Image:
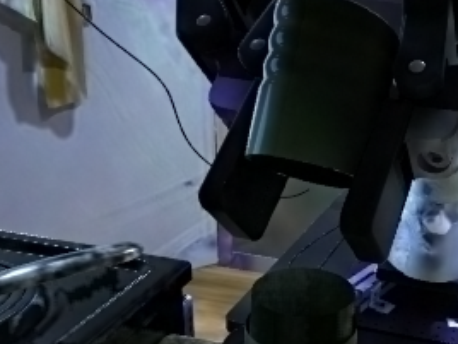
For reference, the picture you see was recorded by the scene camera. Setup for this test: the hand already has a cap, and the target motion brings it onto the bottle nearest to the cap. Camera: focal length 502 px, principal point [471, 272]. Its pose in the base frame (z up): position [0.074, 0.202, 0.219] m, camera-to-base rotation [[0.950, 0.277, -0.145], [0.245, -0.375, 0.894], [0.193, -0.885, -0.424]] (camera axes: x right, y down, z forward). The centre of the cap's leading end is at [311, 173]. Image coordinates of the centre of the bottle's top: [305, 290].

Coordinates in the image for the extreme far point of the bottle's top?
[306, 267]

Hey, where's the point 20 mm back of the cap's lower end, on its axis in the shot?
[326, 95]

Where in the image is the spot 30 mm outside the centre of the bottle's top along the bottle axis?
[311, 186]

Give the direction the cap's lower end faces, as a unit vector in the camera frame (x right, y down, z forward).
[-0.19, 0.98, -0.03]

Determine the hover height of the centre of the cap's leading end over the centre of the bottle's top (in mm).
33

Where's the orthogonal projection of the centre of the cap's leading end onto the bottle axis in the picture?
[312, 173]

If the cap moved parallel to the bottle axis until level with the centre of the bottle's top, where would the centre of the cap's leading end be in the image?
[304, 290]

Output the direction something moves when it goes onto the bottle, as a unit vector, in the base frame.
[0.00, 0.00, -1.00]

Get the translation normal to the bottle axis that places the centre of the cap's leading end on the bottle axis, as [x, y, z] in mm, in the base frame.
[0.1, 0.3, 0.0]

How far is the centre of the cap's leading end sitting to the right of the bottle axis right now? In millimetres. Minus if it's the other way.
0

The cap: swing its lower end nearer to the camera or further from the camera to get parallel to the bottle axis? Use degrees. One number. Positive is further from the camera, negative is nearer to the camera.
26

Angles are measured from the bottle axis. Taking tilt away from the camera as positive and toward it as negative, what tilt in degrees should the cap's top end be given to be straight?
-26°

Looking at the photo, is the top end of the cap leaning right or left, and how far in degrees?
Right, 7°

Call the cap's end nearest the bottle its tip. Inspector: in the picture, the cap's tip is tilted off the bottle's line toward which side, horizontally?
Left

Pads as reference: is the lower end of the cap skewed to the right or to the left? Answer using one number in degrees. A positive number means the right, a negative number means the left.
0

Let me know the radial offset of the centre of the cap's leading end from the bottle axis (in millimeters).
0
